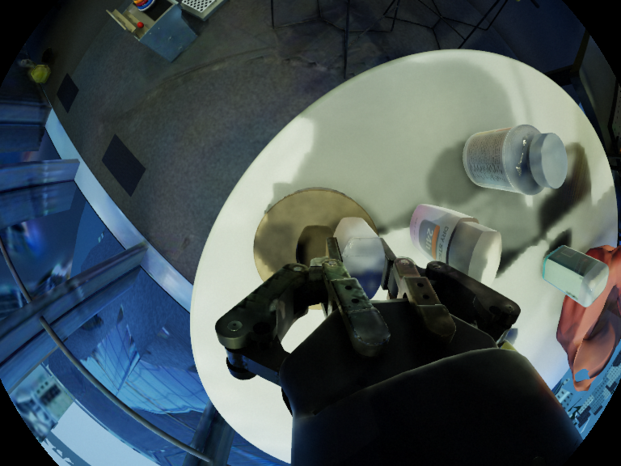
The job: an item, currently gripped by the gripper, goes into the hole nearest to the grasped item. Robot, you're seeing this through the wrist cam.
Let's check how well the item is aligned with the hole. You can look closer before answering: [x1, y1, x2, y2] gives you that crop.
[220, 150, 410, 340]
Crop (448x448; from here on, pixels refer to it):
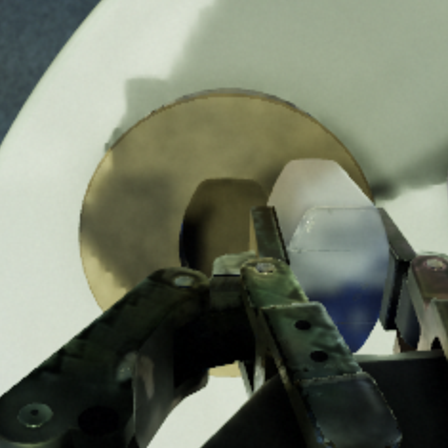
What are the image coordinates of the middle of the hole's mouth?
(228, 248)
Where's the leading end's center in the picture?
(308, 225)
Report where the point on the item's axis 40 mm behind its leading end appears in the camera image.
(334, 286)
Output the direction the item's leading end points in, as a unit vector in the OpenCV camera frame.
[-0.02, -0.35, 0.94]
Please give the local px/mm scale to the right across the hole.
2.9
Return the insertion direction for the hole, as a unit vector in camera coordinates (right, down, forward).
[0.04, -0.25, 0.97]
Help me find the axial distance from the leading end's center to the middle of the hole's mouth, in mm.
5.0 mm
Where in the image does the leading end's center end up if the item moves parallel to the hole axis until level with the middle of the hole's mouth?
(306, 220)
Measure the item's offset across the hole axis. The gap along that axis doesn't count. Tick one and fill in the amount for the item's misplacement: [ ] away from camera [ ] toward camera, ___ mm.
Toward camera, 4.9 mm
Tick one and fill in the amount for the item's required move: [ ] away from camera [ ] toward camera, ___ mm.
Away from camera, 4.9 mm
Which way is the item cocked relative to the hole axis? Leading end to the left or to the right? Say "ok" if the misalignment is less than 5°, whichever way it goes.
ok
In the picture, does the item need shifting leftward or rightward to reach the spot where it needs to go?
It needs shifting leftward.
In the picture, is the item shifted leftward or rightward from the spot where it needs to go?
It's shifted rightward.
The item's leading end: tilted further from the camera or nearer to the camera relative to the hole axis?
Nearer
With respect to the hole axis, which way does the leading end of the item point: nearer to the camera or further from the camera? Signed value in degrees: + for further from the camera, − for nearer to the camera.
-7
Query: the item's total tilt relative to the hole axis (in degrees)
7°
